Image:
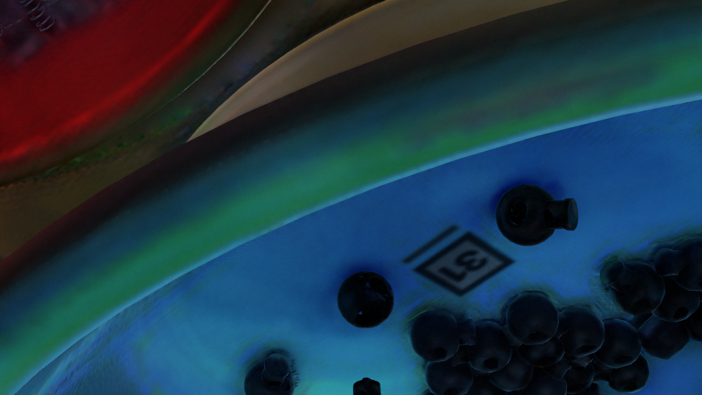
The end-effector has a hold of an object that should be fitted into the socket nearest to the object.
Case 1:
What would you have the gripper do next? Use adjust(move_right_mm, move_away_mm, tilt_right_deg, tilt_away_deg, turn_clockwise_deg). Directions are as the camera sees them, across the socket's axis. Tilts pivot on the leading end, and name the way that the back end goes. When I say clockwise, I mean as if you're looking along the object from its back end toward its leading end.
adjust(4.2, -4.6, 6, -3, 0)
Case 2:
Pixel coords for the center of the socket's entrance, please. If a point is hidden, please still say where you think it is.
[368, 317]
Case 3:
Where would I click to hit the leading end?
[366, 379]
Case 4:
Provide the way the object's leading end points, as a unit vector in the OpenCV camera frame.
[-0.04, -0.76, 0.64]
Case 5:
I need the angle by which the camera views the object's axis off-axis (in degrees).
63
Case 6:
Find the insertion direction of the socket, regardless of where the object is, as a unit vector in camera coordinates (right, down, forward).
[-0.14, -0.72, 0.68]
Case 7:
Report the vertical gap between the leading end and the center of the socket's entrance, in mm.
18.3
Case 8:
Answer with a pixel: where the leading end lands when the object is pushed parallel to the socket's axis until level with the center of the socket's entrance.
[357, 328]
